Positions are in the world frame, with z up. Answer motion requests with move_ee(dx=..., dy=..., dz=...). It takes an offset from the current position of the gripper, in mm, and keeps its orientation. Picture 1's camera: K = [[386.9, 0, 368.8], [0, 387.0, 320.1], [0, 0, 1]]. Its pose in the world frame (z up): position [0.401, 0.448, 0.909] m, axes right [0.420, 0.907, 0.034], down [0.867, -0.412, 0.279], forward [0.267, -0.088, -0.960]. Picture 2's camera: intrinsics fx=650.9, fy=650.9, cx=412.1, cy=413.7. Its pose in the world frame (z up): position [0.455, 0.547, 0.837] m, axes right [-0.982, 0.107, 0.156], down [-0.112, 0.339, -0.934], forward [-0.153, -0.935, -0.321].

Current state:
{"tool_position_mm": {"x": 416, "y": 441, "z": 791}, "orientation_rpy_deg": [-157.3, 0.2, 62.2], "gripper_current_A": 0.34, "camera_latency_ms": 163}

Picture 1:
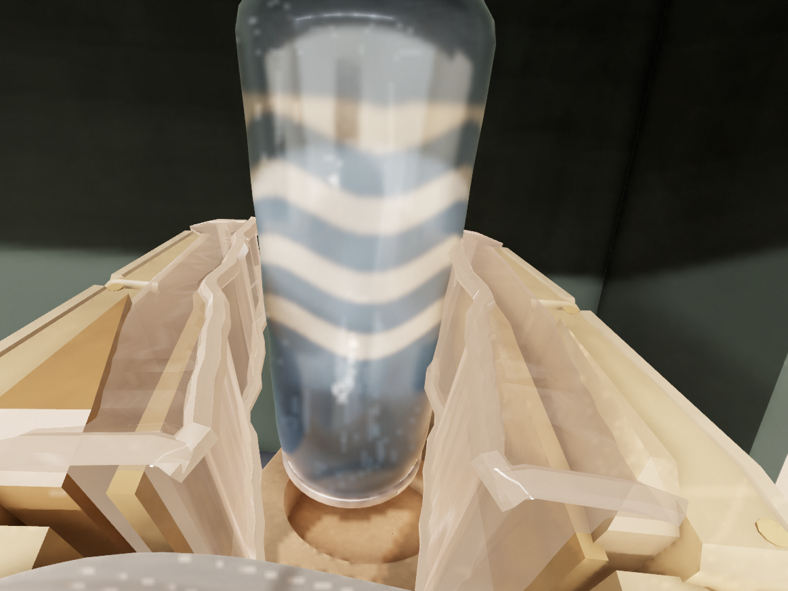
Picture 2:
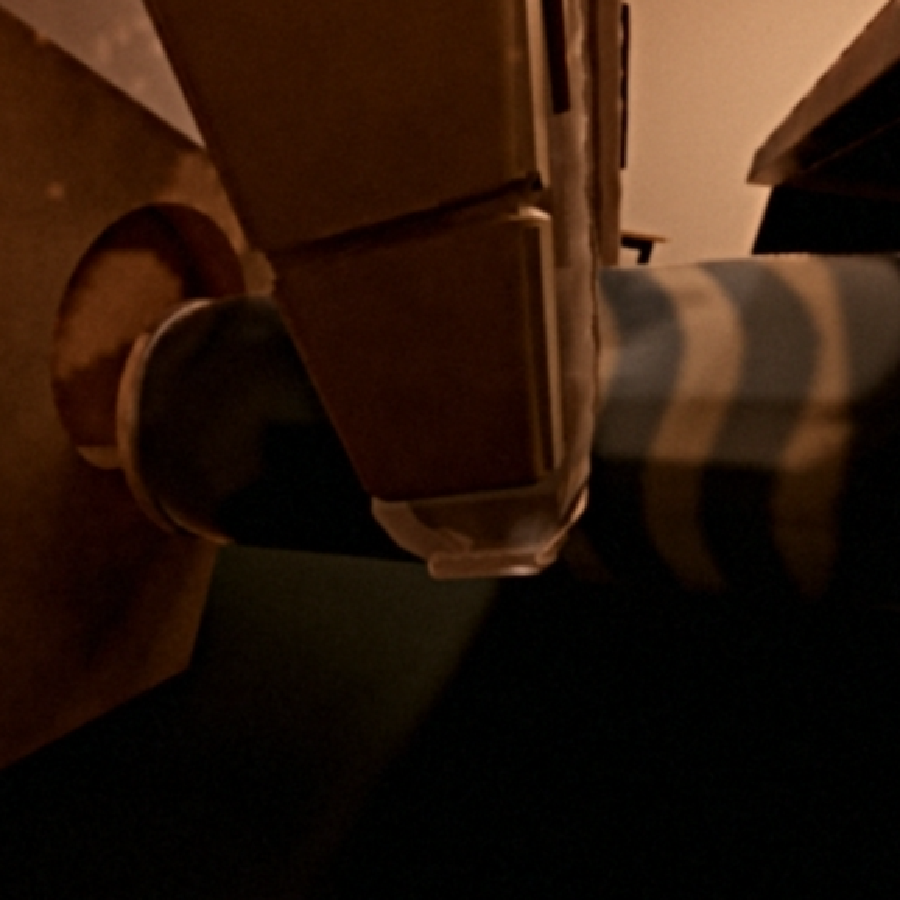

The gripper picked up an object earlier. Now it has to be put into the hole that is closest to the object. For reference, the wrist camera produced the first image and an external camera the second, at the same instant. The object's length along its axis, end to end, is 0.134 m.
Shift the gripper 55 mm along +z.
move_ee(dx=0, dy=0, dz=55)
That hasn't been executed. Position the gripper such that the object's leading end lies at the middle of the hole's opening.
move_ee(dx=9, dy=2, dz=16)
